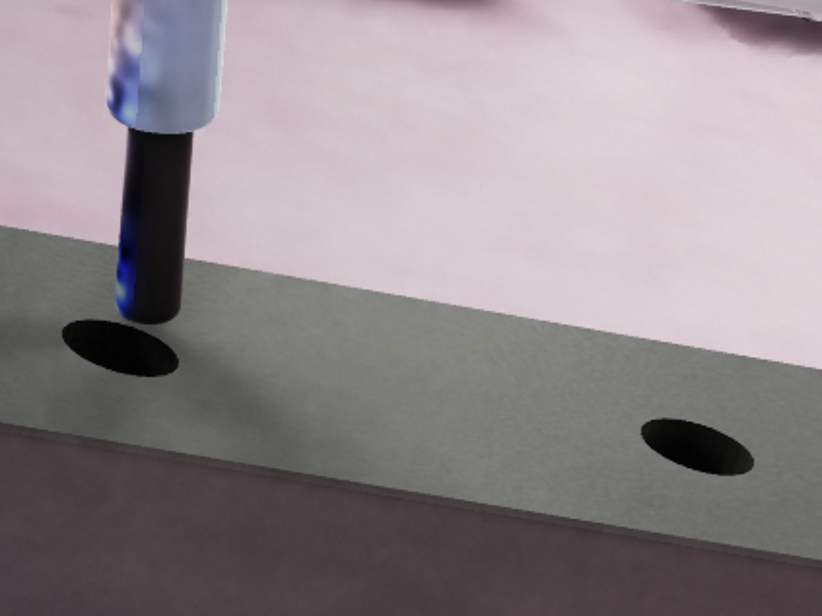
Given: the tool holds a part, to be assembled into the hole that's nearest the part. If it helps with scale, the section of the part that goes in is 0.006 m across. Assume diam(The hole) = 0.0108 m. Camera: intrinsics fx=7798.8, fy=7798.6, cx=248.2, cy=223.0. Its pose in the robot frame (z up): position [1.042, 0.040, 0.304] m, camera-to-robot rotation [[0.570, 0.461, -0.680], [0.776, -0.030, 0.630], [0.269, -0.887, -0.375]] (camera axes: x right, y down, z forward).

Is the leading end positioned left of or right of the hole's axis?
Right
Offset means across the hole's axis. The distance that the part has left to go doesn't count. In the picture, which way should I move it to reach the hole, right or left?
left
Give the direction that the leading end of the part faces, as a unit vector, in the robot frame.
[0.13, 0.15, -0.98]
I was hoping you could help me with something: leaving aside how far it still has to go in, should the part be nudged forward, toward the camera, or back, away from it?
forward
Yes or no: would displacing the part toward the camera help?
Yes
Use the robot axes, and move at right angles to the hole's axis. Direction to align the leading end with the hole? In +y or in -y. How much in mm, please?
-y, 4.0 mm
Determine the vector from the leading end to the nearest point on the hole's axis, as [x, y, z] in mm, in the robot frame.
[2.3, -4.0, 0.0]
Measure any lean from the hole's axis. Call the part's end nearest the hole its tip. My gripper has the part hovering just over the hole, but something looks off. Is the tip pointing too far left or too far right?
Too far right.
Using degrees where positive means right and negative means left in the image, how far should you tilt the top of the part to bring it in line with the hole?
12°
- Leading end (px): (147, 315)
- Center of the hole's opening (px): (120, 348)
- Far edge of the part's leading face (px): (150, 303)
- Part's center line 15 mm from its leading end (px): (158, 160)
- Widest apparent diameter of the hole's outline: 121 px
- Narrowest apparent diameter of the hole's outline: 48 px
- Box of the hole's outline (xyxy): [61, 319, 179, 377]
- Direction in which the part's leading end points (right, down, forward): [-0.07, 0.93, 0.37]
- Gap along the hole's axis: 1.9 mm
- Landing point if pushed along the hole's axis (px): (141, 334)
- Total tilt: 12°
